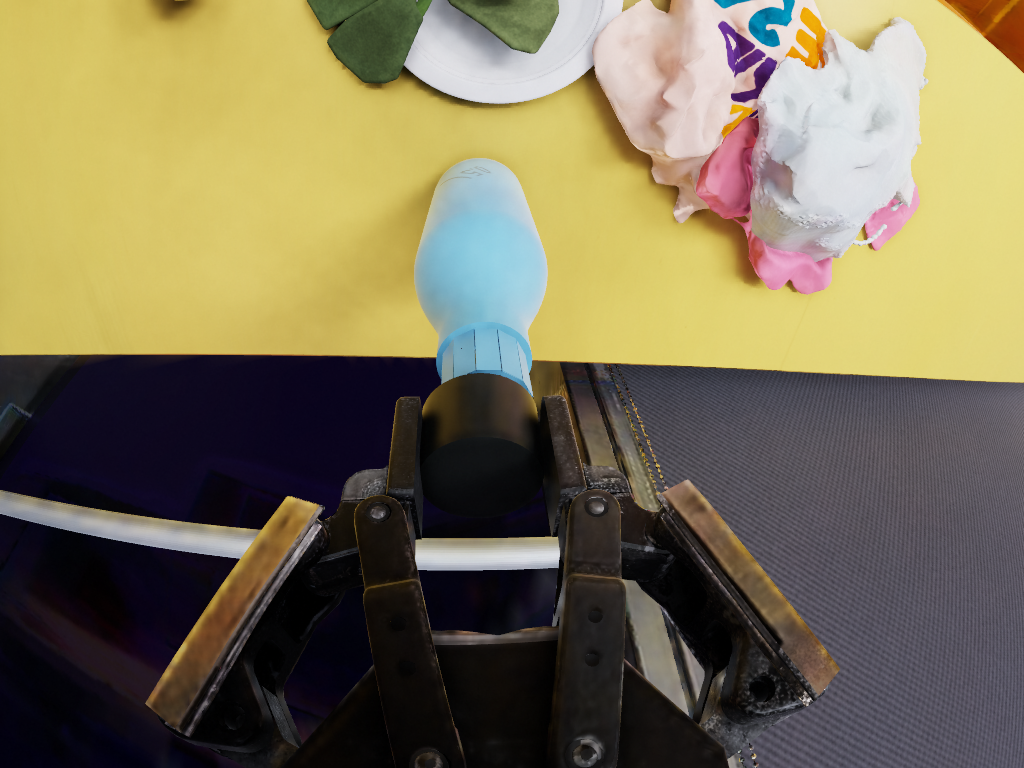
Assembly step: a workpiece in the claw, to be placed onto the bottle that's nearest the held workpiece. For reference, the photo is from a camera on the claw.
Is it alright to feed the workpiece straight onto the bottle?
No. Move the workpiece 2.7 mm right and 1.9 mm to the far side. Then push it straight on.
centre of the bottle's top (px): (486, 407)
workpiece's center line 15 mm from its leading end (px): (480, 452)
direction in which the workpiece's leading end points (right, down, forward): [-0.08, -0.62, 0.78]
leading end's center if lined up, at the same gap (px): (488, 422)
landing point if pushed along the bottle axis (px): (478, 403)
